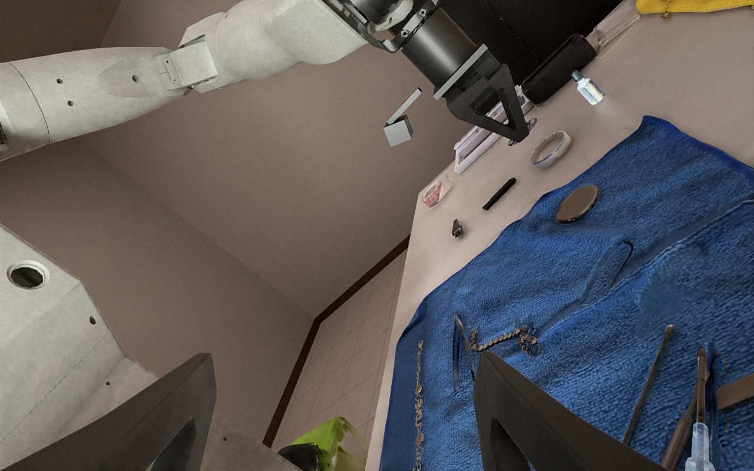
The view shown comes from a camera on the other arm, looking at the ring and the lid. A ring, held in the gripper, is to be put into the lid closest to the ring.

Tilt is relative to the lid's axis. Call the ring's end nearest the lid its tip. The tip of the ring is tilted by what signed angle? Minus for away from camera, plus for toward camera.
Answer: +3.1°

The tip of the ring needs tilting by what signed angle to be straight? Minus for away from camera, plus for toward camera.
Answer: -3.1°

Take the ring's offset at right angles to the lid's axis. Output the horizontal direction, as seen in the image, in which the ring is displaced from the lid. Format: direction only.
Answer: left
